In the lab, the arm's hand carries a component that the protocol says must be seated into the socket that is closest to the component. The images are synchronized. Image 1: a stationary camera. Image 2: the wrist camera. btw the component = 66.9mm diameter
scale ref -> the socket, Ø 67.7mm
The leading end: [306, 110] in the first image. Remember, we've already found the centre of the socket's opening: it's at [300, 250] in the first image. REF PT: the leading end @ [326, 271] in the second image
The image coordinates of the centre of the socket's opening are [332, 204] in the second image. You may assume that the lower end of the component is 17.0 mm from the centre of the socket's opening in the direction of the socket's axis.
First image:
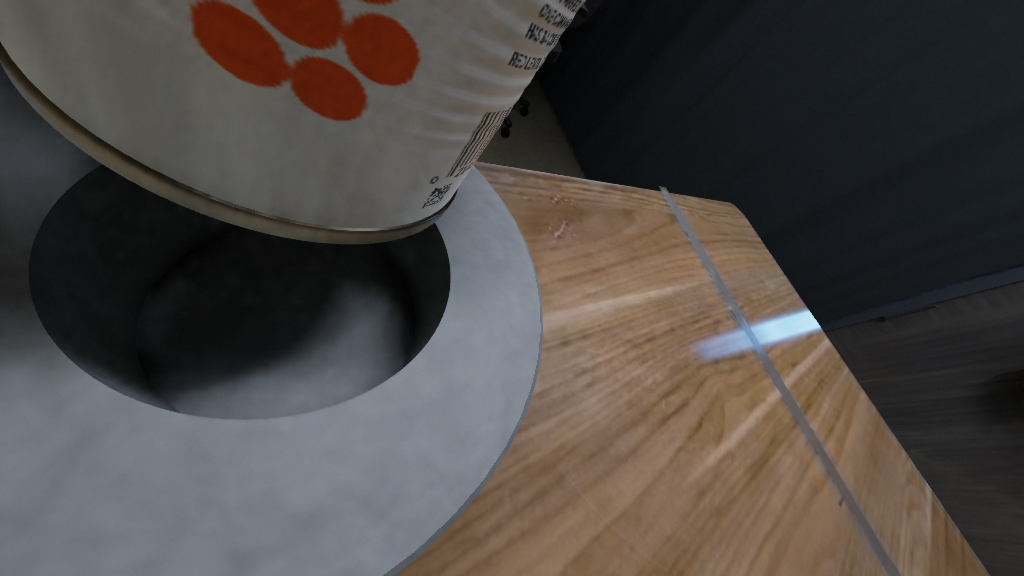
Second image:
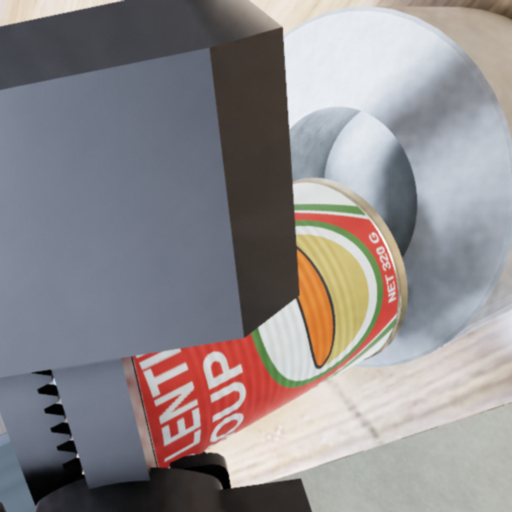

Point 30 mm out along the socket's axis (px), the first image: [295, 139]
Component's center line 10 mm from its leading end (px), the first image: [315, 63]
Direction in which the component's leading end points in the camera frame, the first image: [-0.59, 0.49, 0.64]
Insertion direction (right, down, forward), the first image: [-0.50, 0.44, 0.75]
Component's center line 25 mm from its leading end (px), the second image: [273, 296]
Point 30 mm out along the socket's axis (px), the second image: [275, 218]
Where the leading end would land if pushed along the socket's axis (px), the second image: [356, 261]
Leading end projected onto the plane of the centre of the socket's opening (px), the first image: [307, 170]
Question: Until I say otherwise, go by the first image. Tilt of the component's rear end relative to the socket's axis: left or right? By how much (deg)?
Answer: 8° right
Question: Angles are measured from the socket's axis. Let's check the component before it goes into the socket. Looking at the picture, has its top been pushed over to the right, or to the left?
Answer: Right
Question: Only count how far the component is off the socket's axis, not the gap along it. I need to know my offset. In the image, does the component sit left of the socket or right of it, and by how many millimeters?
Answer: Right of it, 2 mm
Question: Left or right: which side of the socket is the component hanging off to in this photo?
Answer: right
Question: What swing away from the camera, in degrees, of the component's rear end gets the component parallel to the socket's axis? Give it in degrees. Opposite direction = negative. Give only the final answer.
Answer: -4
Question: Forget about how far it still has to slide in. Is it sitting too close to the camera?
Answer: No
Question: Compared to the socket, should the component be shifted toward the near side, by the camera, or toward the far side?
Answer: Toward the near side, 23 mm.
